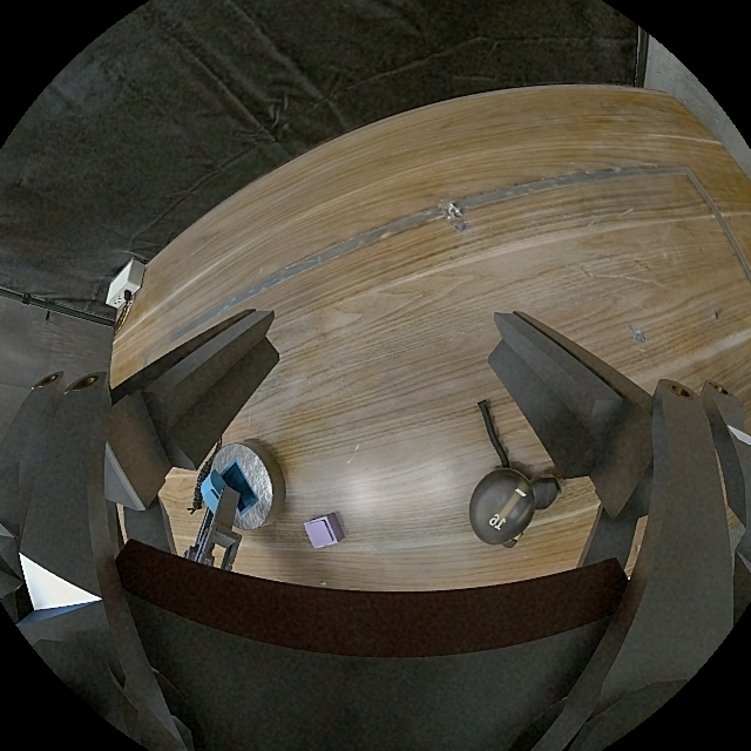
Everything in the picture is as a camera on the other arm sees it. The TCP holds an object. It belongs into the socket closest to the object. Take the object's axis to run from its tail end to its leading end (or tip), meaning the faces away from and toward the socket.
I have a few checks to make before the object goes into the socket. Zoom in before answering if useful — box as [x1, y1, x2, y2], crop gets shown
[180, 420, 300, 540]
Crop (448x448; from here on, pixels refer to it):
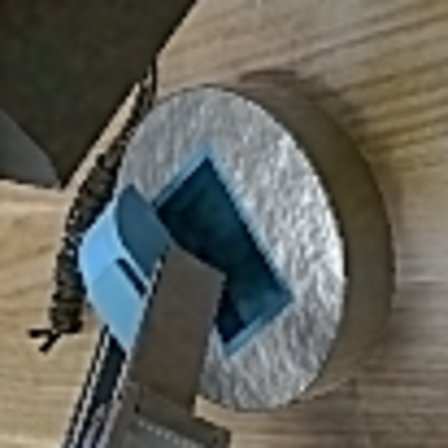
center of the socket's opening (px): (216, 251)
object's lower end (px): (155, 262)
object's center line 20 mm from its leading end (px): (115, 285)
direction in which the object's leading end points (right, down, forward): [0.28, -0.10, 0.96]
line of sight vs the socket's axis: 47°
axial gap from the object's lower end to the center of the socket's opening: 13 mm
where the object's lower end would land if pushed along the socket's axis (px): (182, 257)
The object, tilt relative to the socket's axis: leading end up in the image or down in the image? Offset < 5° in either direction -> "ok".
up
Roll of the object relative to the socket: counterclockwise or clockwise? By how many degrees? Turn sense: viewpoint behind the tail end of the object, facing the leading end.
clockwise, 2°
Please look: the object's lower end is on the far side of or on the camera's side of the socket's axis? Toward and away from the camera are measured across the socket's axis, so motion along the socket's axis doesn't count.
far side
